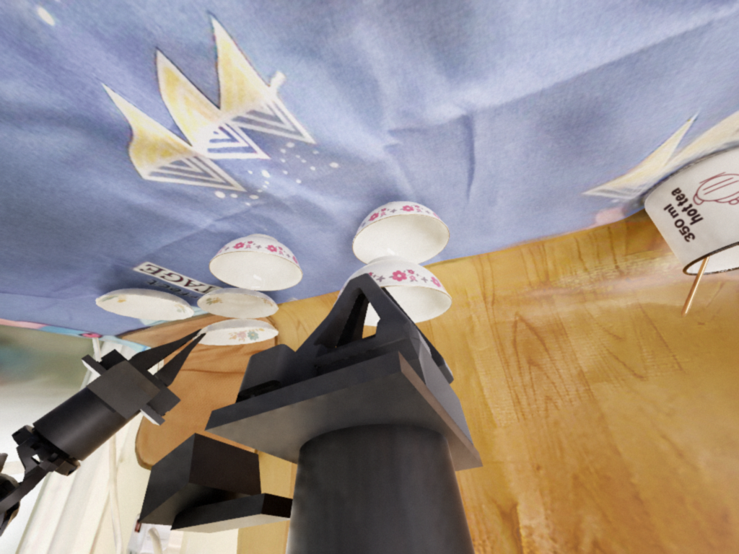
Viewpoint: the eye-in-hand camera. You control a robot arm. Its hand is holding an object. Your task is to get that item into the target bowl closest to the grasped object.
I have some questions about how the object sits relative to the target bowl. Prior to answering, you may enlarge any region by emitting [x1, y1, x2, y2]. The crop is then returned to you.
[270, 110, 490, 330]
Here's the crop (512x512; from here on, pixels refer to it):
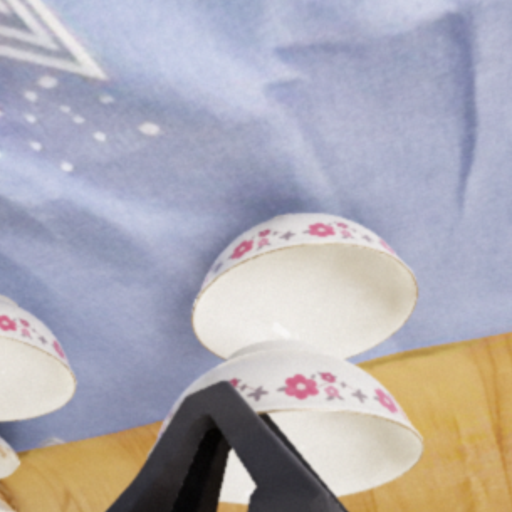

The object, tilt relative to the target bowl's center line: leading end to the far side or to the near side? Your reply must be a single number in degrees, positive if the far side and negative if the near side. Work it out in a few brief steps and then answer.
If it were straight, the object would be seen about 62° from end-on
It's seen about 62° from end-on
Its rear end leans 62 - 62 = 0°
Answer: 0

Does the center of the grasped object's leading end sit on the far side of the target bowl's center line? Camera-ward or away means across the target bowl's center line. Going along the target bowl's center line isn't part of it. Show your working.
Leading end at (276, 366), target bowl at (303, 316)
Gap along the axis ≈ 30.1 mm
Pushed straight in, it lands at (267, 298)
Its miss has a component of 23.3 px to the near side
Scale that way ≈ 1.39 px/mm
Offset = 23.3 / 1.39 = 16.8 mm
Answer: No
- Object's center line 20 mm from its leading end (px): (279, 417)
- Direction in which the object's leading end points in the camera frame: [-0.03, -0.89, 0.45]
